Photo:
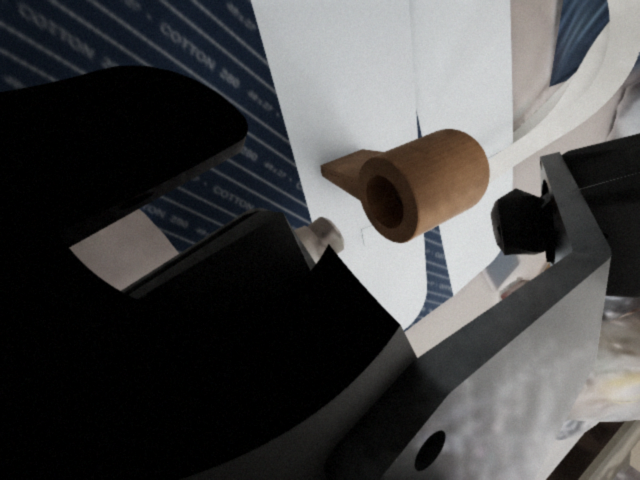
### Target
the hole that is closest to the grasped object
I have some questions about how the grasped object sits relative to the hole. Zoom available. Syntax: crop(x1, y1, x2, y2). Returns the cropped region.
crop(280, 140, 420, 280)
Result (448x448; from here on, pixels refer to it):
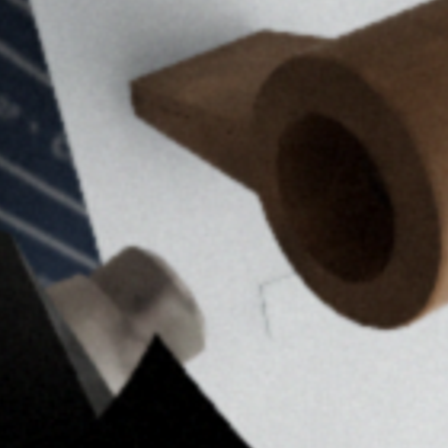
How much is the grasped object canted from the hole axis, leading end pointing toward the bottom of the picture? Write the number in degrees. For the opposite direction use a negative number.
-10
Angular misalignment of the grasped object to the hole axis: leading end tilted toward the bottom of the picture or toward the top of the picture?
Up
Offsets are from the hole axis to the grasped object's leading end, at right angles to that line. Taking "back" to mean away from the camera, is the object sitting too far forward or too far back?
too far back
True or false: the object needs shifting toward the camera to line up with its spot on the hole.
True
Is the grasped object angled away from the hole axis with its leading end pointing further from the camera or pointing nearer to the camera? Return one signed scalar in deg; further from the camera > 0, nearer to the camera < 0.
1
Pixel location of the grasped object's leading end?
(172, 293)
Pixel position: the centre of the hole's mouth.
(329, 201)
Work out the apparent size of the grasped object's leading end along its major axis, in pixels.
121 px
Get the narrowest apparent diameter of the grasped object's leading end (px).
36 px
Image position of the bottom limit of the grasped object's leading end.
(207, 344)
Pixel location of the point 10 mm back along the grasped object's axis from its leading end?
(127, 326)
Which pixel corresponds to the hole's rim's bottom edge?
(366, 283)
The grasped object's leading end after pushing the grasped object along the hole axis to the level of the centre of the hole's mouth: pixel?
(287, 240)
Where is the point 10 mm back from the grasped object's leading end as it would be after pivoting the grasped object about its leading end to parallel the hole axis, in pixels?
(122, 317)
